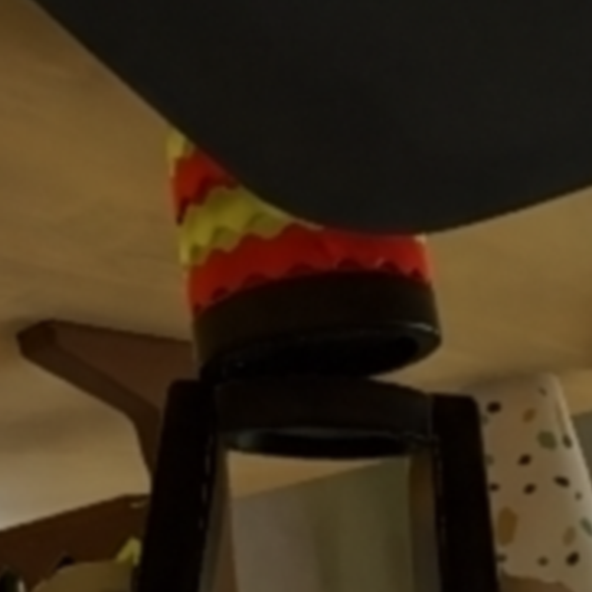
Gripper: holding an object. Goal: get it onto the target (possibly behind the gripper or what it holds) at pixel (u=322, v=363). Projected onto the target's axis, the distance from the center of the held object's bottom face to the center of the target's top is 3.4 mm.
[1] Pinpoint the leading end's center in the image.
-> (323, 400)

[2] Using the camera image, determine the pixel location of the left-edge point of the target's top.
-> (197, 381)

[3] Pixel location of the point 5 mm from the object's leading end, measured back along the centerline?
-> (322, 435)

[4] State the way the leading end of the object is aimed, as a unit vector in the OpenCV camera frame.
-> [0.02, -0.98, 0.17]

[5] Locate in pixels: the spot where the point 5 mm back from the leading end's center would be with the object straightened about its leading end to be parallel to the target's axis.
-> (329, 435)

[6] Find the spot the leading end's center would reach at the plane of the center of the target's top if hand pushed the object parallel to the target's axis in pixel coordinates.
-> (319, 376)

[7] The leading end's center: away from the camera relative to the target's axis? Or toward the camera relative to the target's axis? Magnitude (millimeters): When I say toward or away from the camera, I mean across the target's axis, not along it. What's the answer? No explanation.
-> away, 7 mm

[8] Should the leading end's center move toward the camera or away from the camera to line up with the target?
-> toward

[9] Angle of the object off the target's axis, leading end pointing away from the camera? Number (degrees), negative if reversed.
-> 0.5

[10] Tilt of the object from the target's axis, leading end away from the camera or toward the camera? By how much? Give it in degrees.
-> away, 0.5 degrees

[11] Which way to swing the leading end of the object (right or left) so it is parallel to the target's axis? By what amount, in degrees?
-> left, 10.6 degrees
